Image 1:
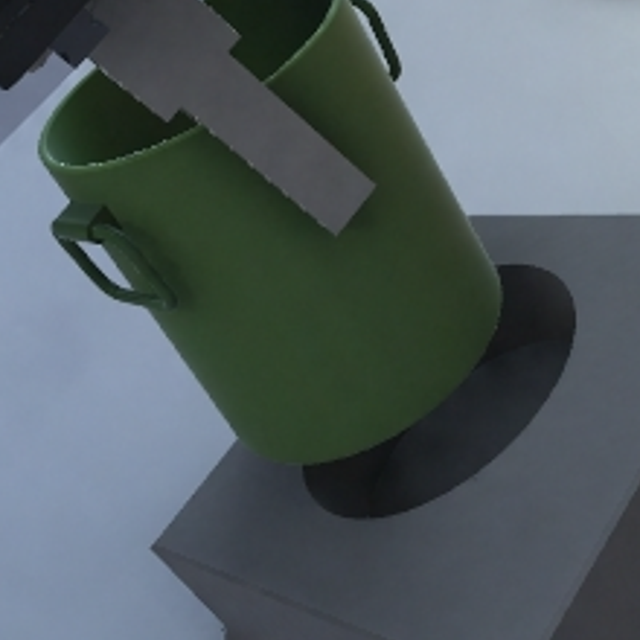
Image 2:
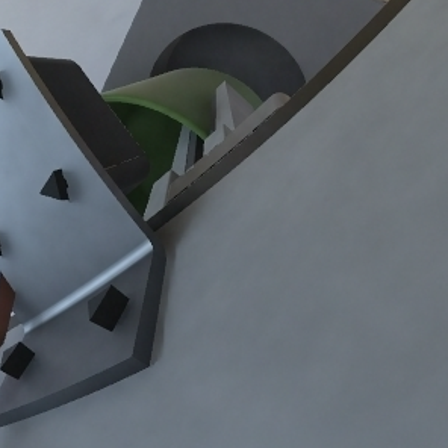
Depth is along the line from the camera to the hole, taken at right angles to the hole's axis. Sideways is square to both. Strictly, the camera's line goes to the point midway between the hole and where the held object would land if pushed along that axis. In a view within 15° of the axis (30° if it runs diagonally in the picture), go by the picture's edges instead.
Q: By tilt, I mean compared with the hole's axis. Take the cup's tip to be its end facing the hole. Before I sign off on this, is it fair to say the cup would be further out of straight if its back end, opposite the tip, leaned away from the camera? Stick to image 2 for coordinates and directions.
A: No
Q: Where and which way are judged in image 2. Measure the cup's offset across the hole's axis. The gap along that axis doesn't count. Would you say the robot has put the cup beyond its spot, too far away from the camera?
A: Yes
